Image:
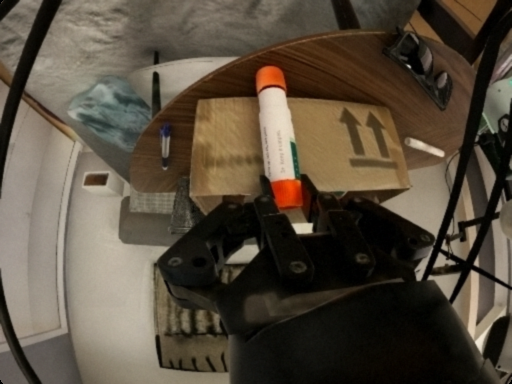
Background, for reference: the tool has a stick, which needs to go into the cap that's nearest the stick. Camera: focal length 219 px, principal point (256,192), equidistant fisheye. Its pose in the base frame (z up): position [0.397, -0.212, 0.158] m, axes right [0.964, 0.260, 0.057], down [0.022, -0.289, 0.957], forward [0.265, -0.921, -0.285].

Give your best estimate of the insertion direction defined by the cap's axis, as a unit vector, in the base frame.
[0.00, 0.00, -1.00]

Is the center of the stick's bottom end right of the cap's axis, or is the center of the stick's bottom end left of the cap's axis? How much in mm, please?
0.2 mm left

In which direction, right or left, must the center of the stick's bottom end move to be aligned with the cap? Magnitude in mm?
0.2 mm right

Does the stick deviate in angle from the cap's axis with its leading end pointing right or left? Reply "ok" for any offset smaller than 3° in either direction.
ok

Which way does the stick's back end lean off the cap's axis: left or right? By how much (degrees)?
1° right

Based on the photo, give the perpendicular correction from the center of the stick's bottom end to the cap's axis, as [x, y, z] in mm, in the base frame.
[0.2, -0.1, 0.0]

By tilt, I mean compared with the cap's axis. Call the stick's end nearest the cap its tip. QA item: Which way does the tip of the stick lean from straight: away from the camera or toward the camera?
The tip leans 6° toward the camera.
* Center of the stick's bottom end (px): (272,95)
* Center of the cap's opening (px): (272,94)
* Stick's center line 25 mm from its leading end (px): (275,119)
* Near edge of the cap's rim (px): (270,84)
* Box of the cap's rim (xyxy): [258, 85, 285, 102]
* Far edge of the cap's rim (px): (273,102)
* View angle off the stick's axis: 55°
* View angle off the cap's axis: 48°
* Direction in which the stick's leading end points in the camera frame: [-0.09, -0.98, 0.18]
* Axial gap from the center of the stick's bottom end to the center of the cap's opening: 1.9 mm
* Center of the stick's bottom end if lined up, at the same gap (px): (272,95)
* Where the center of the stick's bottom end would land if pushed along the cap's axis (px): (271,94)
